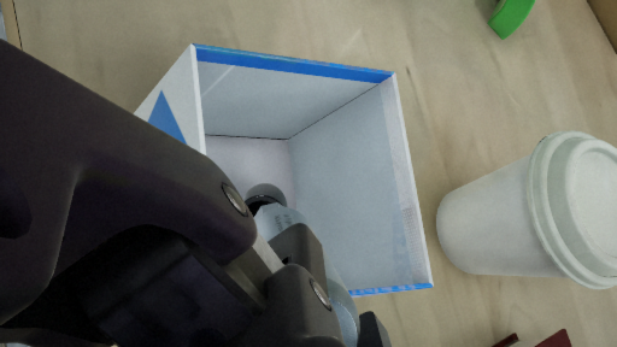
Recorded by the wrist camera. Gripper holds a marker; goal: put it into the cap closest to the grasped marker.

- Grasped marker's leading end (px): (273, 223)
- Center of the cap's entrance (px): (261, 221)
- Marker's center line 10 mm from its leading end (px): (274, 228)
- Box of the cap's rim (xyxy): [240, 200, 282, 241]
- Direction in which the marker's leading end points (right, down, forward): [-0.11, -0.11, 0.99]
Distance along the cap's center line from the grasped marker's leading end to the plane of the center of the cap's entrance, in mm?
Can't tell exactly when looking along the axis: about 9 to 35 mm. A side view would help.
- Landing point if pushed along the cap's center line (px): (274, 211)
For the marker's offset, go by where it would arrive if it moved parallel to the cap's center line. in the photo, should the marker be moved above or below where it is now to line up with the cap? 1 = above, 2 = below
2
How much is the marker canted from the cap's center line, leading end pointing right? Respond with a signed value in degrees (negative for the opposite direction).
-4.3
